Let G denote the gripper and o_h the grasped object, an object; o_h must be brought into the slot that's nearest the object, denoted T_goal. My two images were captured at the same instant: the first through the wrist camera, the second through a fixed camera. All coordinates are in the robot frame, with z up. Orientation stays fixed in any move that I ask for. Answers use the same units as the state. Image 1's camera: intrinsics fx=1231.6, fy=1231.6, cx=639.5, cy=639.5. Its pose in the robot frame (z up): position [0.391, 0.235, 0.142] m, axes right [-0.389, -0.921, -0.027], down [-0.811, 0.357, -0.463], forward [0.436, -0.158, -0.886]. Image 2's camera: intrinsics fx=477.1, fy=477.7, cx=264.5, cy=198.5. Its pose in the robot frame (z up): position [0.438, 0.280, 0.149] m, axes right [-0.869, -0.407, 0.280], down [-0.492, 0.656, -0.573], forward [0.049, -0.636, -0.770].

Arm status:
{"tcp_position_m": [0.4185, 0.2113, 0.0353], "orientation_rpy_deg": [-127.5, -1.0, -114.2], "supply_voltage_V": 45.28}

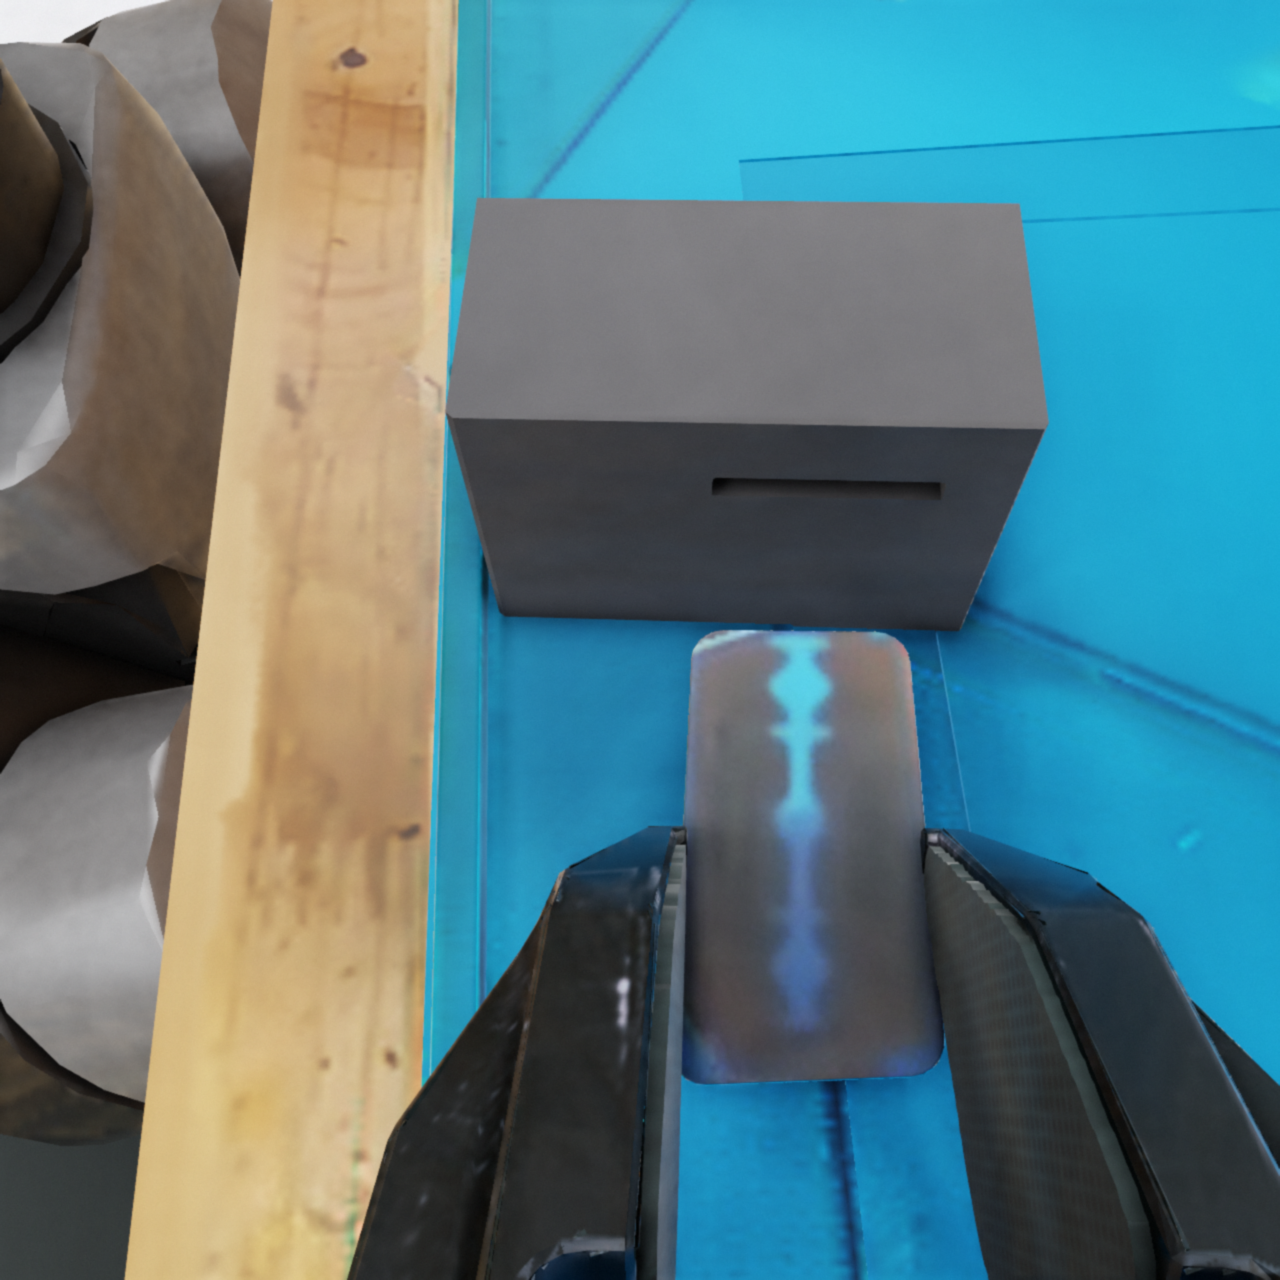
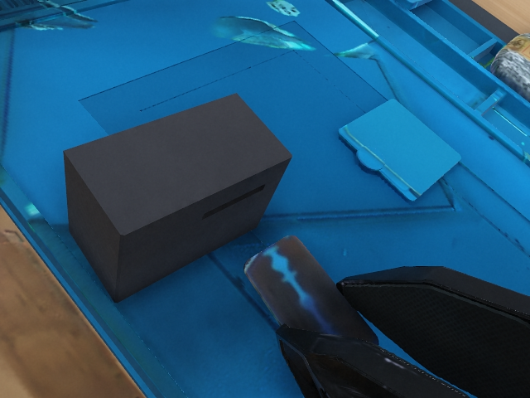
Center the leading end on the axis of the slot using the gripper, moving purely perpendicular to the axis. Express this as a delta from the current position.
[-0.0015, -0.0031, -0.0035]
